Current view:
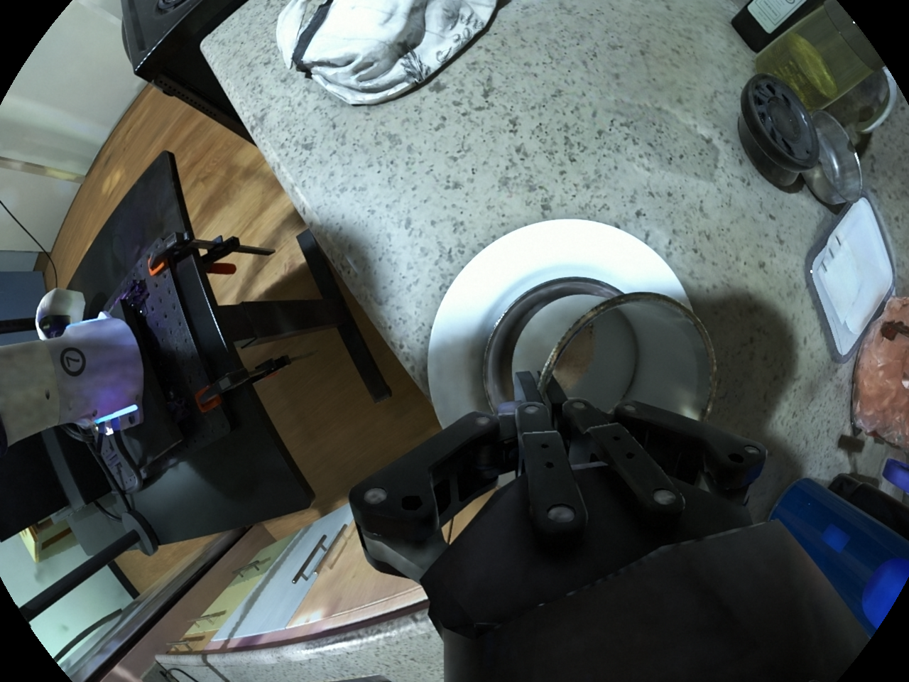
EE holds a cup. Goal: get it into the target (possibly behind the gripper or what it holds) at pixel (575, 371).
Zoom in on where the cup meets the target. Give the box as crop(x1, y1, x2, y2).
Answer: crop(400, 210, 710, 520)
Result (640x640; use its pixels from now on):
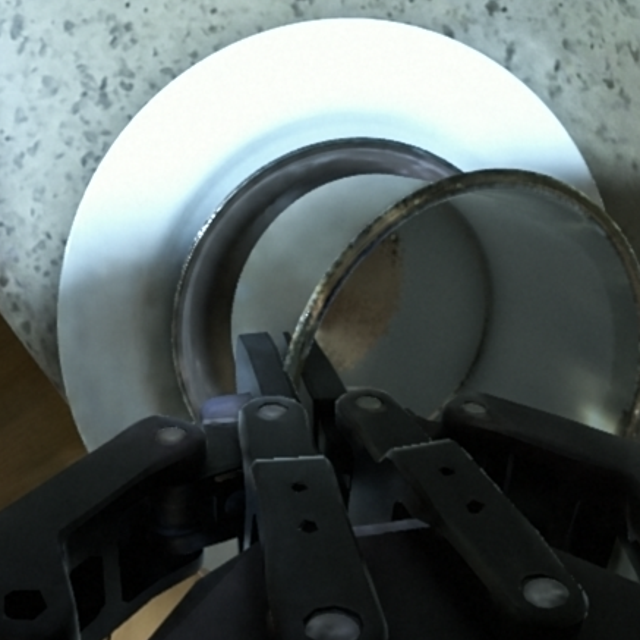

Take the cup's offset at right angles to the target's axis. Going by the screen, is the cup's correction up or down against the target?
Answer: The correction is down on the screen.

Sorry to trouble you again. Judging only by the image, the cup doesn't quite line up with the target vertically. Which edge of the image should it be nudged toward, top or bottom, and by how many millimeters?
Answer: Bottom, 7.8 mm

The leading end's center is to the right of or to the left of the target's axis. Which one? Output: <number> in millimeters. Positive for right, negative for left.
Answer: -2.8

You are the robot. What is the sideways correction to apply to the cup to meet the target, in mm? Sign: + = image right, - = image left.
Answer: +2.8 mm

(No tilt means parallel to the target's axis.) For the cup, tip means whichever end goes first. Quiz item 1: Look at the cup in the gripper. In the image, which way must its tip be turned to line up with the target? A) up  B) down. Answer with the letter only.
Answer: B

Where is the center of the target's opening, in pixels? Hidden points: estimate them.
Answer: (363, 332)

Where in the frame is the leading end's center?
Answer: (369, 318)

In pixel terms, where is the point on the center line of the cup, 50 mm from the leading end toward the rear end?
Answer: (437, 362)

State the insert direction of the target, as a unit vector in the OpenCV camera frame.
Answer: [0.09, -0.11, 0.99]

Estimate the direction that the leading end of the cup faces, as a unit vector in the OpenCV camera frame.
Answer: [-0.03, -0.16, 0.99]

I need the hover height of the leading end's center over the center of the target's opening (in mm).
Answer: 17.4 mm

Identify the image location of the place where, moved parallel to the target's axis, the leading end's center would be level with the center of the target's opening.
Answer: (356, 309)
